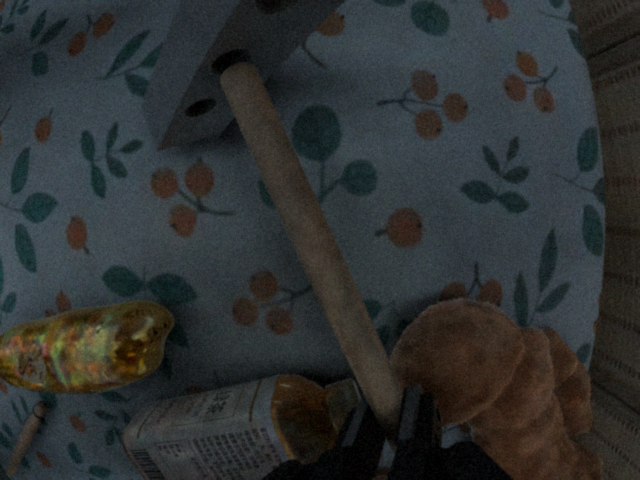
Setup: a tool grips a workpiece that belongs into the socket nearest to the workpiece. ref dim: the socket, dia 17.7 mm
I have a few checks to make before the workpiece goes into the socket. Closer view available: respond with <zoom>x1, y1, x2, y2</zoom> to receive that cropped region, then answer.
<zoom>170, 0, 340, 170</zoom>
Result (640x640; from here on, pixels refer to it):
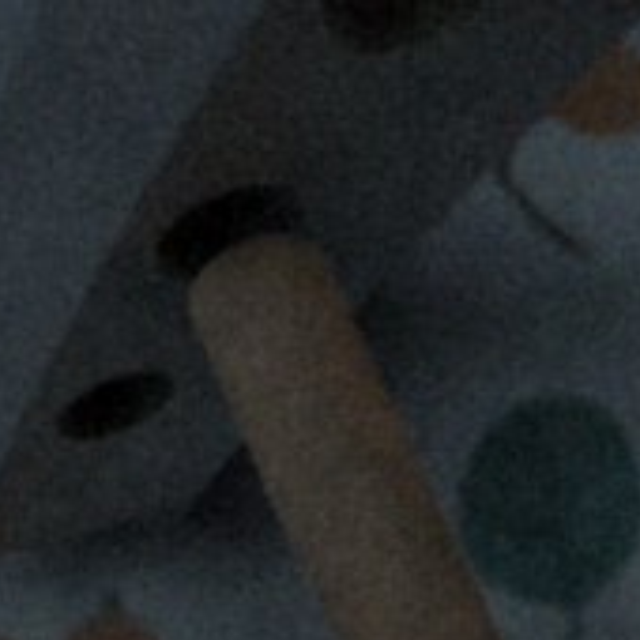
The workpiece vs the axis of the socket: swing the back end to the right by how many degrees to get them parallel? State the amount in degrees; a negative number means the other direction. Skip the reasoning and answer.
-1
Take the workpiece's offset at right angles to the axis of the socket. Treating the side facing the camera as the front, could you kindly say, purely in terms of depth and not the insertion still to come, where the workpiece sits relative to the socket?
Behind it
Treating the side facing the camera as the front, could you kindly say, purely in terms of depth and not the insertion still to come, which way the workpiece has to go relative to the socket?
Toward the front
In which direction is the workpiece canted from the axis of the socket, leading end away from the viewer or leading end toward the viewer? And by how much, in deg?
1 deg away
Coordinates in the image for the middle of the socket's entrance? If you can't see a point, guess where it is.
[230, 232]
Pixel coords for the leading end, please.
[244, 257]
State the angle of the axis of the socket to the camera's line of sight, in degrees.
61
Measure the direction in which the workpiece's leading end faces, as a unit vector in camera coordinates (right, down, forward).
[-0.42, -0.91, -0.07]
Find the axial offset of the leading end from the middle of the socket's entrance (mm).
1
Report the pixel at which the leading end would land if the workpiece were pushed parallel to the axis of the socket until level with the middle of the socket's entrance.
[240, 250]
